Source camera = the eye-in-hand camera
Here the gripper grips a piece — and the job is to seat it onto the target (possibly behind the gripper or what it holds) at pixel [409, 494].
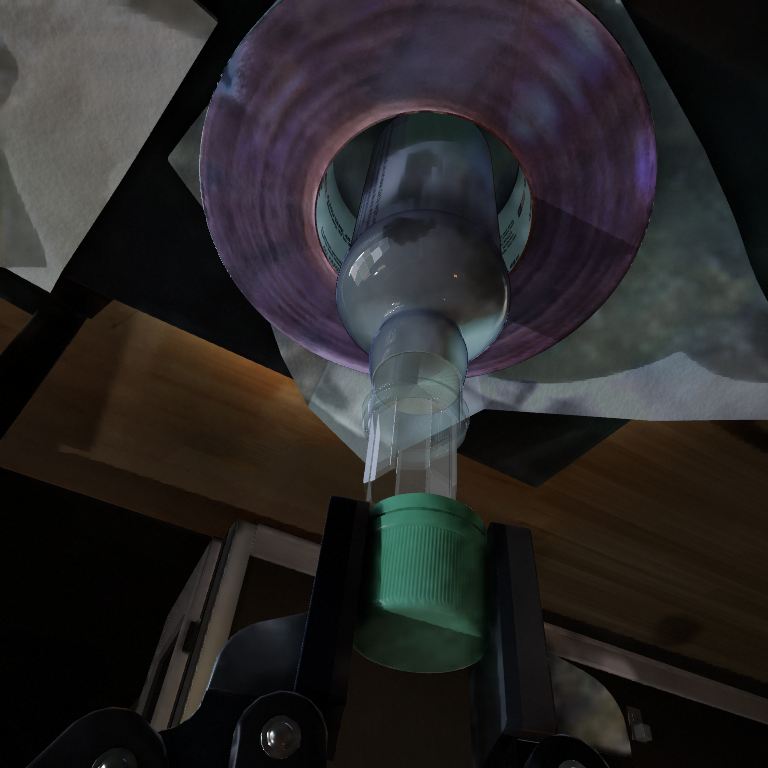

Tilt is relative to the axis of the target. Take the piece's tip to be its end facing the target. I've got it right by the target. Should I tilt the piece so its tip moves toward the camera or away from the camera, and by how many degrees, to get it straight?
Tip toward the camera, 3°
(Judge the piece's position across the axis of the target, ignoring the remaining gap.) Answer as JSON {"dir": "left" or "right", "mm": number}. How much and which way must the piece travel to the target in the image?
{"dir": "left", "mm": 3.1}
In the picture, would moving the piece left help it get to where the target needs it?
Yes
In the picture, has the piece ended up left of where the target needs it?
No
